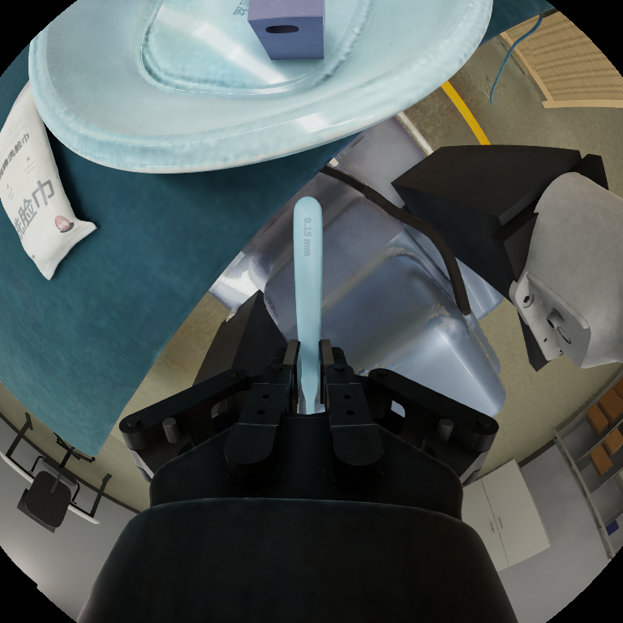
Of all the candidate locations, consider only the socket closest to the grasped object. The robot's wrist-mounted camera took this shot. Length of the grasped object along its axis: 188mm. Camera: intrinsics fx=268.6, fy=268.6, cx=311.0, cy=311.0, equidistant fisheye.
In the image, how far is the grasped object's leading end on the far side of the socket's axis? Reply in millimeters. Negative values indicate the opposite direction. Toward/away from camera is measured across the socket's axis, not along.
3.5
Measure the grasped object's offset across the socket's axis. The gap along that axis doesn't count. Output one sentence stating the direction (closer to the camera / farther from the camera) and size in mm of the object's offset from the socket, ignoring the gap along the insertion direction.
The object is 3.5 mm farther from the camera.
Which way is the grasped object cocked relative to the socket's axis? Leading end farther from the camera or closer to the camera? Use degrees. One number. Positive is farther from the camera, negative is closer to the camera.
14
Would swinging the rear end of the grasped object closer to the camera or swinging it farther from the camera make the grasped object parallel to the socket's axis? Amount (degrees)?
14 degrees farther
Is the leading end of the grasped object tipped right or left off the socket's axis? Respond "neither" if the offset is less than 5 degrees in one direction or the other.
neither
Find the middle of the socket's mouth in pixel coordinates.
(282, 29)
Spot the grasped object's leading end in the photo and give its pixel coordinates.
(307, 196)
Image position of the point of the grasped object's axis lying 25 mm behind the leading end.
(307, 243)
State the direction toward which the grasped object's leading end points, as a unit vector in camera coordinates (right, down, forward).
[0.02, -0.96, -0.28]
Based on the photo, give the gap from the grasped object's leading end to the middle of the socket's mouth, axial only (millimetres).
94.7
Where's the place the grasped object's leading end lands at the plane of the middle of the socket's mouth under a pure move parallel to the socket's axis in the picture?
(313, 32)
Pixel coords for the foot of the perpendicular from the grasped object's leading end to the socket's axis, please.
(276, 197)
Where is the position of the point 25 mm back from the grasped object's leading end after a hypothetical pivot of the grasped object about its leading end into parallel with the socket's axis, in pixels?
(306, 241)
